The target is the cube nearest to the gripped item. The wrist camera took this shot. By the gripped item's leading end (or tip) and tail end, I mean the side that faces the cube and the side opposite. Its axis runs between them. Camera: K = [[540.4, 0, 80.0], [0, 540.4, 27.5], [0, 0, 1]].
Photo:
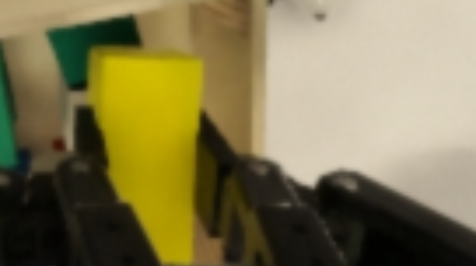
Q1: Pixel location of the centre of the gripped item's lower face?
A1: (129, 135)
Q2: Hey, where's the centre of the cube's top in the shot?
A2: (110, 123)
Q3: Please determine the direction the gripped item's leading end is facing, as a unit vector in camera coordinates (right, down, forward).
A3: [-0.06, -0.06, 1.00]
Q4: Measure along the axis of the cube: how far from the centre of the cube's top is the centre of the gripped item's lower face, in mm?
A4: 14.3 mm
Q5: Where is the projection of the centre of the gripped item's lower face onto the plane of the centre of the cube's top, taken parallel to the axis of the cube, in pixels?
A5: (120, 110)
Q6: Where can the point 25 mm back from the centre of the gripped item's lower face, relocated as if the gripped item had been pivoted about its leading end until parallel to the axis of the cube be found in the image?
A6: (149, 189)
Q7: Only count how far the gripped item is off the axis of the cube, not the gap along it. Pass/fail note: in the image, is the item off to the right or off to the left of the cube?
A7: Off to the right
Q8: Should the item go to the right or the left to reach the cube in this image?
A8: The left
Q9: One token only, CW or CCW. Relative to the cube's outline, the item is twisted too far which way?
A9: CW
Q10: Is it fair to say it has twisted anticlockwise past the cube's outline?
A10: No
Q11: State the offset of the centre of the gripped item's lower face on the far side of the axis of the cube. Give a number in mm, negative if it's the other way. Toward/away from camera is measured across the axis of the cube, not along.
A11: -3.7
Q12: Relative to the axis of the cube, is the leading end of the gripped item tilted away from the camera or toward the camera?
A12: Away
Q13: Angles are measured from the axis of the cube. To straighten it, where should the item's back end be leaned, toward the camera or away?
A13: It should be leaned away from the camera.
